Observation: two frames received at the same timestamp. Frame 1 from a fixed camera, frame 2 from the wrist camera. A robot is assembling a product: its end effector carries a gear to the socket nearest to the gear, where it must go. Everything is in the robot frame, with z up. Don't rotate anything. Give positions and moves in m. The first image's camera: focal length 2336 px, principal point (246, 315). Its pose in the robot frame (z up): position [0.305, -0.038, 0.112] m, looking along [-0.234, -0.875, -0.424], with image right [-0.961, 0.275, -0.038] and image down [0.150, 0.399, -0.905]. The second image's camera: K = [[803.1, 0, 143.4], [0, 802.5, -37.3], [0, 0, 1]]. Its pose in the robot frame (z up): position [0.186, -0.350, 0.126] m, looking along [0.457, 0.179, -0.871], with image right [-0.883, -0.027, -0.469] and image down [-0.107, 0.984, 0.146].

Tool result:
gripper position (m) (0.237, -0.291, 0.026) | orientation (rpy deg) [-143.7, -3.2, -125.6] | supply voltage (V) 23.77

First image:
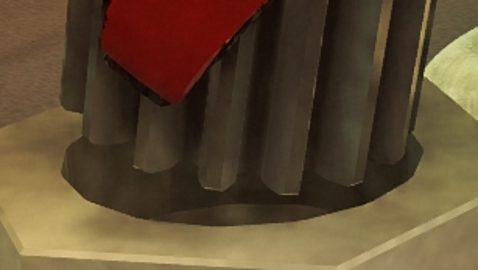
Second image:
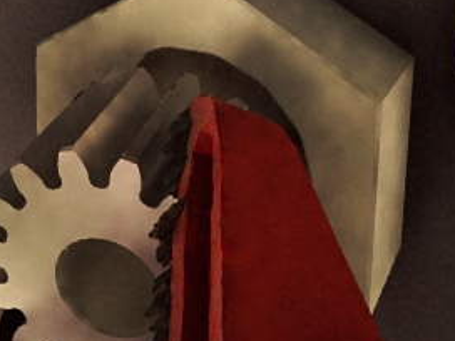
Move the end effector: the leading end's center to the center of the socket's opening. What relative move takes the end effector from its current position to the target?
(0.000, 0.000, -0.006)

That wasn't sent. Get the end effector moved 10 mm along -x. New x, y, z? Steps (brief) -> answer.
Now at (0.237, -0.291, 0.026)
Move by (-0.010, 0.000, 0.000)
x: 0.237 - 0.010 = 0.227
y: -0.291 + 0.000 = -0.291
z: 0.026 + 0.000 = 0.026
Final answer: (0.227, -0.291, 0.026)
